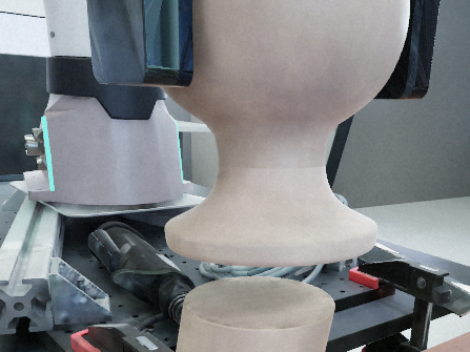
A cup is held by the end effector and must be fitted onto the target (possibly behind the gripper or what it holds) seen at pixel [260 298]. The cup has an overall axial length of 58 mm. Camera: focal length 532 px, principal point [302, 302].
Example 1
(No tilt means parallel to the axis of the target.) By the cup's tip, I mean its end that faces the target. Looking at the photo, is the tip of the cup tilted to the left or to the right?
To the right.
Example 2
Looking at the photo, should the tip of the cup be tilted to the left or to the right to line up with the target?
To the left.
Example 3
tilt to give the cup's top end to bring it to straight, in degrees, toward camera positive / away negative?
+3°
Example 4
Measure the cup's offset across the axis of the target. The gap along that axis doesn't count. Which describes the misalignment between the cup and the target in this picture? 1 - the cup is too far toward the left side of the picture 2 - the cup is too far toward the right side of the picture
2
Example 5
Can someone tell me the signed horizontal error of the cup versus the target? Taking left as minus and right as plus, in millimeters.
+2.2 mm
